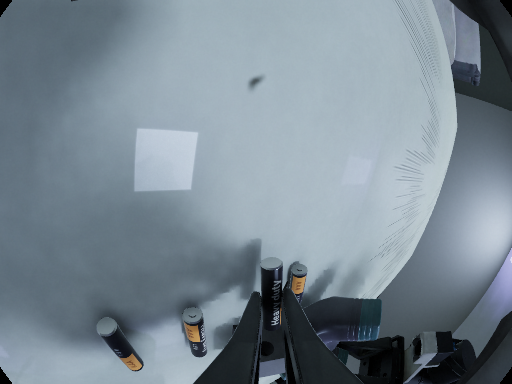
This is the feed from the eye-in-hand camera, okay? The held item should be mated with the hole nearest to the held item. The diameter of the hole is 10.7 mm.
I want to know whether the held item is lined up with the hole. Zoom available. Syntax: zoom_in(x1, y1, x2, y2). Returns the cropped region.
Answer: zoom_in(200, 260, 320, 380)
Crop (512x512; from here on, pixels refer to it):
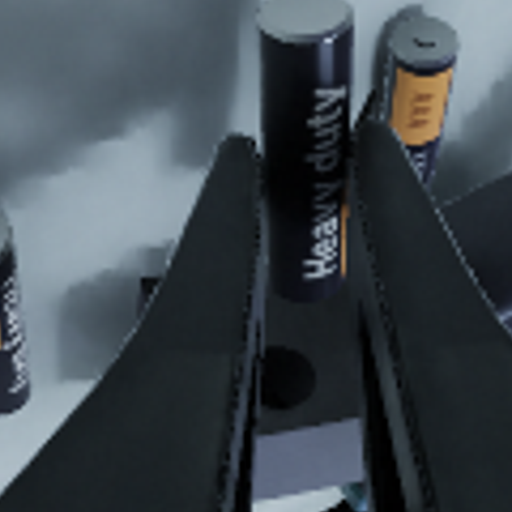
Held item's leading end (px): [305, 281]
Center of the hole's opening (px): [278, 377]
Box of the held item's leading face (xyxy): [267, 254, 342, 309]
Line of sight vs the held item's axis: 39°
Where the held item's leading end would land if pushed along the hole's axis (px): [281, 347]
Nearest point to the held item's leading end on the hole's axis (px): [303, 314]
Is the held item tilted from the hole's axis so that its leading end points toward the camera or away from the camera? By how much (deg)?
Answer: Toward, 4°
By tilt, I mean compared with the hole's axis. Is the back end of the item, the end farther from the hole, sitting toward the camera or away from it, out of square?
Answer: Away from it
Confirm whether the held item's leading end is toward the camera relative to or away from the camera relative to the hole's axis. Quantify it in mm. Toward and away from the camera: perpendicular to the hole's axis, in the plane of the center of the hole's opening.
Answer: Away, 5.1 mm
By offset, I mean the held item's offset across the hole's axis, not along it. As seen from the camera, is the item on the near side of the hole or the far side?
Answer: far
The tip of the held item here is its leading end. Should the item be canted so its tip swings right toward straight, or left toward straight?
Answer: Left
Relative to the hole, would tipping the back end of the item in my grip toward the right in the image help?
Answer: Yes
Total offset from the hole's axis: 5.2 mm
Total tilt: 12°
